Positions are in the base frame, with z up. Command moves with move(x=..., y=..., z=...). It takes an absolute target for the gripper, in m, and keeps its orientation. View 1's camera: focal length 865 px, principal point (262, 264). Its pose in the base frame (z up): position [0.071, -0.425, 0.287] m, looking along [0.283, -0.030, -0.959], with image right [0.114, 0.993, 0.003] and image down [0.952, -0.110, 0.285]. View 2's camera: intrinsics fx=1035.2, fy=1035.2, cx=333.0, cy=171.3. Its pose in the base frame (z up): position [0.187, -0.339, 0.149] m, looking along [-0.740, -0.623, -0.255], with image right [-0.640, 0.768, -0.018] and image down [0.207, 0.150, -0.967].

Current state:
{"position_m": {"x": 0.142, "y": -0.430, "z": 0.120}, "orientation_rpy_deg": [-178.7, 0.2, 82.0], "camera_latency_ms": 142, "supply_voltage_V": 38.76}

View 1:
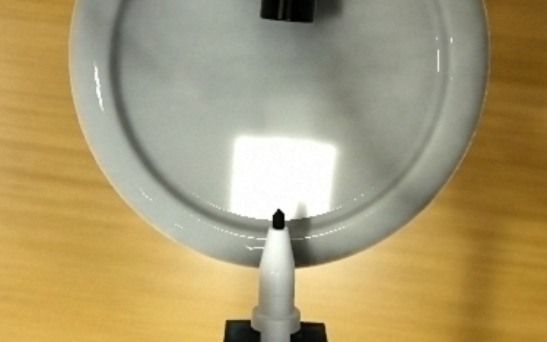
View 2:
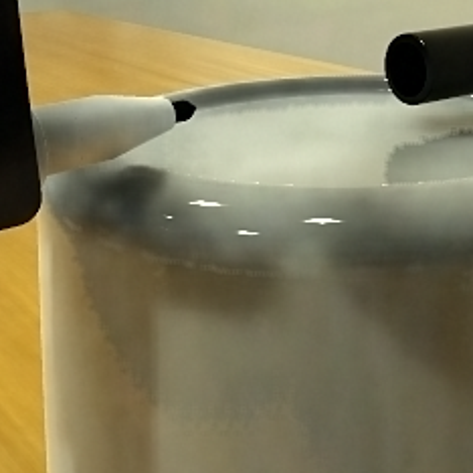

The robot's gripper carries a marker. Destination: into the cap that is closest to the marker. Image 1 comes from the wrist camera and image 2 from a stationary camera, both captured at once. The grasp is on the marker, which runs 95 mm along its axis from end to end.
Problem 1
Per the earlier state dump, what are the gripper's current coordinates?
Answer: {"x": 0.142, "y": -0.430, "z": 0.120}
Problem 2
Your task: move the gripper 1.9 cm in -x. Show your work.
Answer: Now at {"x": 0.142, "y": -0.430, "z": 0.120}
Move by {"x": -0.019, "y": 0.000, "z": 0.000}
x: 0.142 - 0.019 = 0.123
y: -0.430 + 0.000 = -0.430
z: 0.120 + 0.000 = 0.120
Answer: move(x=0.123, y=-0.430, z=0.120)
